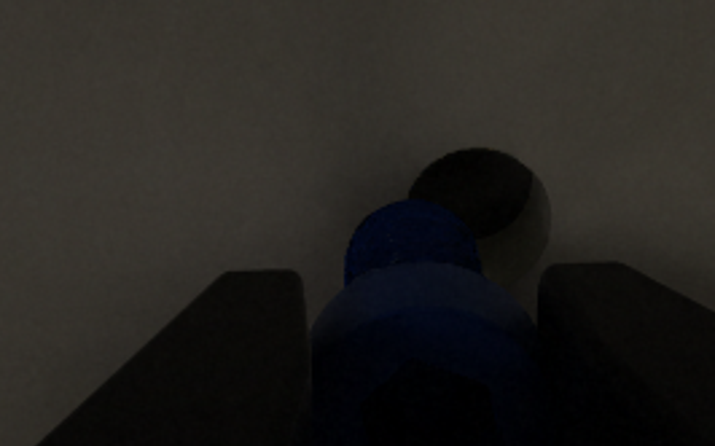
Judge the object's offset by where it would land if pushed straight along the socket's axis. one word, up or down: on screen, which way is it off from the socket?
down
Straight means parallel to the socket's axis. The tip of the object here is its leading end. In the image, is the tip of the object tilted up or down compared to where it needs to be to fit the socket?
up
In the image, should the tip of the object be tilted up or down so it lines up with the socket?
down
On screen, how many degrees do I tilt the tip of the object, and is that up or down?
4°, down
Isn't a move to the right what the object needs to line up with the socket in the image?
Yes
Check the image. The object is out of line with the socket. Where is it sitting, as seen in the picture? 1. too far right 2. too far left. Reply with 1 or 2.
2
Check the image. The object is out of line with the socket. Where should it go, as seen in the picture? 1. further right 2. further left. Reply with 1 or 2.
1
